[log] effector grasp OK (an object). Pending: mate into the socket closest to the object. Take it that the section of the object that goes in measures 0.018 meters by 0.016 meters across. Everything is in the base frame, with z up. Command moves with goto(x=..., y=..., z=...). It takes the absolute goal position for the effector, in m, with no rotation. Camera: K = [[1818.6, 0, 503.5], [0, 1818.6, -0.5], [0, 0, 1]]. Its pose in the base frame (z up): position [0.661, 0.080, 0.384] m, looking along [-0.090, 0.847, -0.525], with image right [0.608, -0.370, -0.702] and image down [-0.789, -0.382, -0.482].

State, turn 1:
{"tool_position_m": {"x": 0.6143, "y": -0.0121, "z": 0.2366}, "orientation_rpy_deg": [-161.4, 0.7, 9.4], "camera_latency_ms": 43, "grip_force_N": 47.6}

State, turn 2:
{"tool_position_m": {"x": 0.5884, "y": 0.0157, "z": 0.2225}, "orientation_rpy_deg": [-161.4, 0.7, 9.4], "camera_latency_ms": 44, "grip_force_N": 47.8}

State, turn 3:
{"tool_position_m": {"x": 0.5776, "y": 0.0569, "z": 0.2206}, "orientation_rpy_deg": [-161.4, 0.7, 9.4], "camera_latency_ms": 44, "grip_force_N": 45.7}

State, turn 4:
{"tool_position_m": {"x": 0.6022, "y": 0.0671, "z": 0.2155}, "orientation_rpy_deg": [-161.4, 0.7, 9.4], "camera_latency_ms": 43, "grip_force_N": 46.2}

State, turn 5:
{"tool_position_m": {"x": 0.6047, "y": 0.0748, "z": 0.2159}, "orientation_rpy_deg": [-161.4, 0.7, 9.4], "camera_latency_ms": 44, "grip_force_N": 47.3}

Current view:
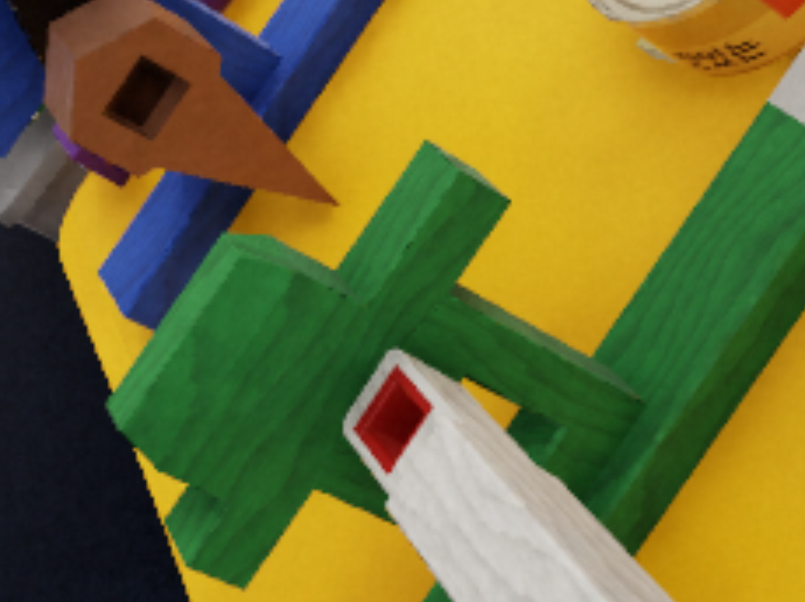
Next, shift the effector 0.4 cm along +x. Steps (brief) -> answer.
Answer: Now at {"x": 0.6047, "y": 0.0748, "z": 0.2159}
Move by {"x": 0.0040, "y": 0.0000, "z": 0.0000}
x: 0.6047 + 0.0040 = 0.6087
y: 0.0748 + 0.0000 = 0.0748
z: 0.2159 + 0.0000 = 0.2159
Answer: goto(x=0.6087, y=0.0748, z=0.2159)

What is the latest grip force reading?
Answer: 47.3 N
